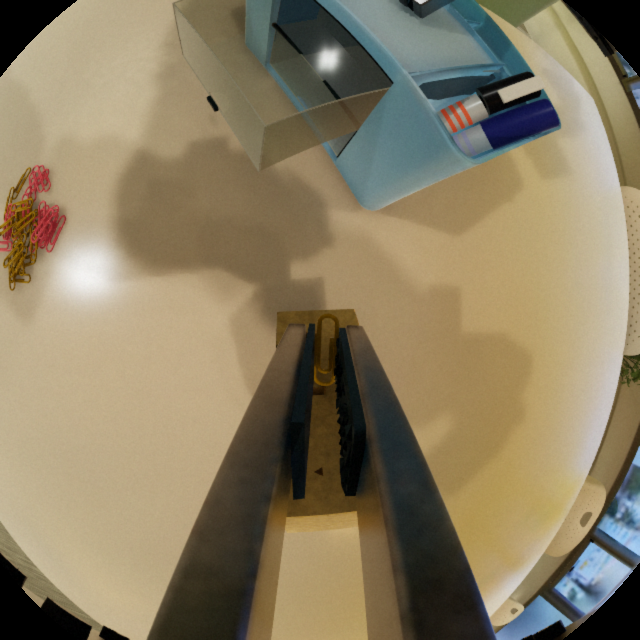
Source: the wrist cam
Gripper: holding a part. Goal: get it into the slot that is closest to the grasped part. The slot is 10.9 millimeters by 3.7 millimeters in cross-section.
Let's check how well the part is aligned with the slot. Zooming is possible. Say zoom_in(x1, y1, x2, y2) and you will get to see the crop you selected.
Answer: zoom_in(250, 320, 350, 420)
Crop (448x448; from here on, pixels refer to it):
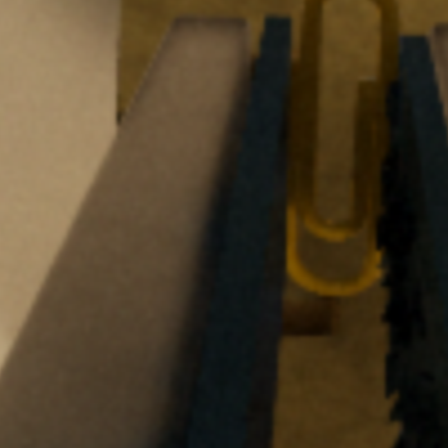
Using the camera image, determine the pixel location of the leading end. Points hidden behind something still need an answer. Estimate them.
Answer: (329,294)
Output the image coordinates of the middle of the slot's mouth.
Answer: (276,319)
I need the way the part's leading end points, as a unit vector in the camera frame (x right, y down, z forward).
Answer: [-0.02, 0.88, 0.47]
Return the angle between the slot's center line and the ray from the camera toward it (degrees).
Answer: 36°
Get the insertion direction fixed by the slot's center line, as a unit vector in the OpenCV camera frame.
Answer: [-0.03, 0.77, 0.64]
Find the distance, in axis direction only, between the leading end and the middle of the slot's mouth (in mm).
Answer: 3 mm
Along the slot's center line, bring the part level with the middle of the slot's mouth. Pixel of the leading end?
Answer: (328,314)
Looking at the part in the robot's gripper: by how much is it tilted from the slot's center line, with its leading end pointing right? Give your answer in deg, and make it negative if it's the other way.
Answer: +1
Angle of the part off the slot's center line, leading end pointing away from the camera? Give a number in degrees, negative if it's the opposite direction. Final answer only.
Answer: -11
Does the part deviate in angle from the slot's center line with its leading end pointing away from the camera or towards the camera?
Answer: towards
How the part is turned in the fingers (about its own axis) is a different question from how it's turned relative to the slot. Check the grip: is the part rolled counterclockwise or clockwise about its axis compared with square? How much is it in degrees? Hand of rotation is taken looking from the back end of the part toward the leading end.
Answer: clockwise, 9°
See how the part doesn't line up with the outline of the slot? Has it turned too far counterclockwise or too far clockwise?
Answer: clockwise
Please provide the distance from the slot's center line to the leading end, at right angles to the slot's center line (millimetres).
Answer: 4 mm
